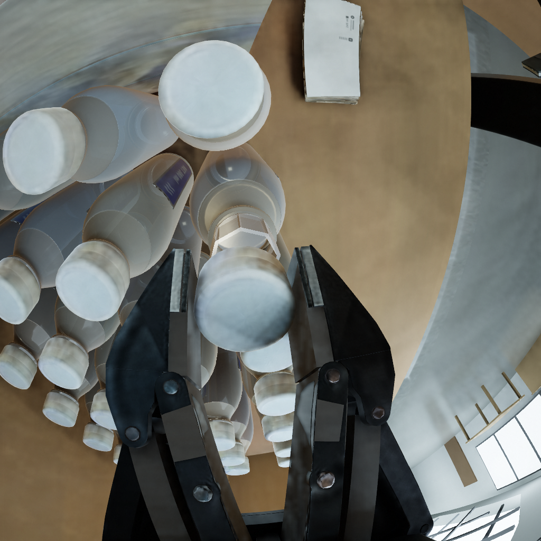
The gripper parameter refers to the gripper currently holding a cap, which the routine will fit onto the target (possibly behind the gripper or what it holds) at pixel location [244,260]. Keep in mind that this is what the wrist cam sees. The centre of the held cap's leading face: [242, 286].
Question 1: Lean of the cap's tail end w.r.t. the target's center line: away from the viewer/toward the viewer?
Toward
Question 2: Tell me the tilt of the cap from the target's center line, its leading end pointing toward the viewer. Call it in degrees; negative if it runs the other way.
-5
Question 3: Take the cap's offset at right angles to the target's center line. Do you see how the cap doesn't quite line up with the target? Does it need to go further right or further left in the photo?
It needs to go further right.
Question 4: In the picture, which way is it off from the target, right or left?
left
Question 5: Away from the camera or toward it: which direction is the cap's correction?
Toward the camera.
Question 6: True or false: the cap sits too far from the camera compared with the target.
True
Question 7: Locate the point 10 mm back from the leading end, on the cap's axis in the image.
[244, 302]
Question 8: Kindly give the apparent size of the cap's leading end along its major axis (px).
90
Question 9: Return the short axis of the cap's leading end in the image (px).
77
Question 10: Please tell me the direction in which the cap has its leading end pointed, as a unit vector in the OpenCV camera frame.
[-0.14, -0.47, 0.87]
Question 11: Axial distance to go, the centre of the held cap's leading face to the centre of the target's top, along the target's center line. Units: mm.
9 mm
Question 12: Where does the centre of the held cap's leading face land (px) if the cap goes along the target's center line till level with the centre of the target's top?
[241, 273]
